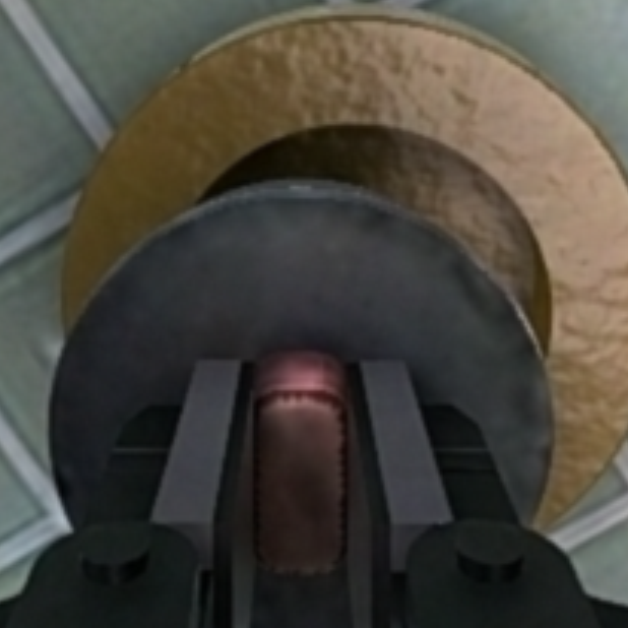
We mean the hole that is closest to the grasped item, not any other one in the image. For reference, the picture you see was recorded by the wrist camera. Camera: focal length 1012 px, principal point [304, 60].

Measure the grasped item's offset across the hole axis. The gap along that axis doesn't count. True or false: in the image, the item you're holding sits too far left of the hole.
True
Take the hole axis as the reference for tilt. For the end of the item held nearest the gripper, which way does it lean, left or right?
right
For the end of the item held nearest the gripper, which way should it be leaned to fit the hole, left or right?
left
